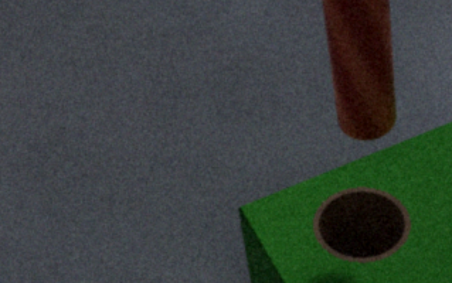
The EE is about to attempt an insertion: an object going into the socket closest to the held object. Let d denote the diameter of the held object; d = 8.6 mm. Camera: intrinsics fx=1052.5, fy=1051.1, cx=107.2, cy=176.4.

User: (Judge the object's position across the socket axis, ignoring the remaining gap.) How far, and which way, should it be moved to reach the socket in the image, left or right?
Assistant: 1.3 mm left
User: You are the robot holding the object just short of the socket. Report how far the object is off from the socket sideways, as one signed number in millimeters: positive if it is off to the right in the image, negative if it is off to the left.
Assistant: +1.3 mm
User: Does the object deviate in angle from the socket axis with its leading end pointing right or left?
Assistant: right
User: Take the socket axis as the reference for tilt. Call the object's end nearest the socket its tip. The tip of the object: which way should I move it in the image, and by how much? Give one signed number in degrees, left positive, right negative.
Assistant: 3°
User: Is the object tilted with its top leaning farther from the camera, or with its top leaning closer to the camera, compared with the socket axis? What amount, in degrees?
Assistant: 5 degrees closer
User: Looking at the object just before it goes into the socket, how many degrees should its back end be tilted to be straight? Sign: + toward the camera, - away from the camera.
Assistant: -5°
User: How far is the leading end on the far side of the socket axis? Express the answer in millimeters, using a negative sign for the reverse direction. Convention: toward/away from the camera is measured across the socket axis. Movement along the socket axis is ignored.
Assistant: 3.3
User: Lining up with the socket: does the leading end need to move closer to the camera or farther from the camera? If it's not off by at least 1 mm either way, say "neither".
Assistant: closer
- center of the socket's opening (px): [361, 223]
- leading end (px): [367, 119]
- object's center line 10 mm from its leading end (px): [362, 76]
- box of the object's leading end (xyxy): [338, 97, 396, 142]
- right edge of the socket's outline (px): [404, 223]
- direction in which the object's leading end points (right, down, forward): [0.25, 0.57, 0.78]
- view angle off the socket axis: 38 degrees
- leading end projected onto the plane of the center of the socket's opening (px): [368, 208]
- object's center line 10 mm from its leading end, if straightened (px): [365, 72]
